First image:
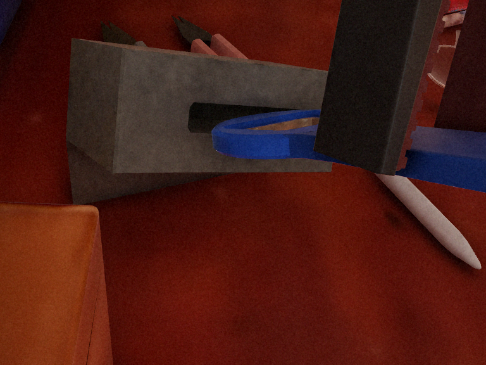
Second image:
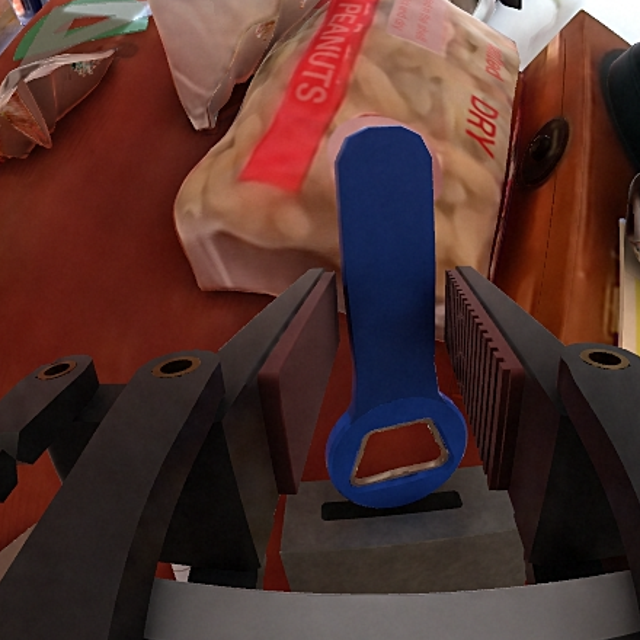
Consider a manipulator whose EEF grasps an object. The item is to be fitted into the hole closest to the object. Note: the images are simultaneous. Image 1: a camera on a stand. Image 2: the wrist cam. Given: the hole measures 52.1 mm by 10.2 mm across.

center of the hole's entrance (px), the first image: [254, 120]
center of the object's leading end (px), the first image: [246, 125]
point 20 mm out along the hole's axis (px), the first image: [287, 131]
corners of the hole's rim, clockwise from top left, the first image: [190, 101], [314, 110], [310, 137], [187, 132]
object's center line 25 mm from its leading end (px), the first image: [290, 131]
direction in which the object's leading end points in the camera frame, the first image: [-0.55, -0.16, 0.82]
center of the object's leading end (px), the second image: [401, 500]
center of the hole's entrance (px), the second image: [391, 506]
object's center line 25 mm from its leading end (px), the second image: [398, 450]
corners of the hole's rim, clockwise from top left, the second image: [321, 502], [457, 490], [464, 507], [320, 521]
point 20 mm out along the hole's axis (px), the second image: [389, 462]
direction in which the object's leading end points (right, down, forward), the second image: [0.04, 0.86, 0.50]
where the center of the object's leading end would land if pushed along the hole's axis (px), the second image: [401, 502]
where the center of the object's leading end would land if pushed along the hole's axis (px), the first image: [245, 124]
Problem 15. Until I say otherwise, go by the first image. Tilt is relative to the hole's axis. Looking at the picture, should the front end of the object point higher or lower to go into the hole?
higher
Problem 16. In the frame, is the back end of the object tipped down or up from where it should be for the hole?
up
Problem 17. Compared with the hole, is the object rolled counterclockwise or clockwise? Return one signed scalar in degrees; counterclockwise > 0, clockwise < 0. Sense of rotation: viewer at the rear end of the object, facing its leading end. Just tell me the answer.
+11
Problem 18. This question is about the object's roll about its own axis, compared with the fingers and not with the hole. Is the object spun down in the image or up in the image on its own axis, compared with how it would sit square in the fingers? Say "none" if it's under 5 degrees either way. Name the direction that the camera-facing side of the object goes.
down
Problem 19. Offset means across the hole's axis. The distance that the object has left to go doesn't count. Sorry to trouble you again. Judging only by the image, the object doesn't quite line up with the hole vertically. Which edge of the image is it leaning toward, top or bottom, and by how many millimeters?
Bottom, 2 mm
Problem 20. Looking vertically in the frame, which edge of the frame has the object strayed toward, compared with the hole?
The bottom edge
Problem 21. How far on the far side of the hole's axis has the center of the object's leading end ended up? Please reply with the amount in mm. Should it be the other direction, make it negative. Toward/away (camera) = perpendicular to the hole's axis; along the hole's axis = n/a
-3
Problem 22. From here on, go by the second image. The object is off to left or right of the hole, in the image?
Right
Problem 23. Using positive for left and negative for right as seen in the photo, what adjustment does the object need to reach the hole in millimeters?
+4 mm
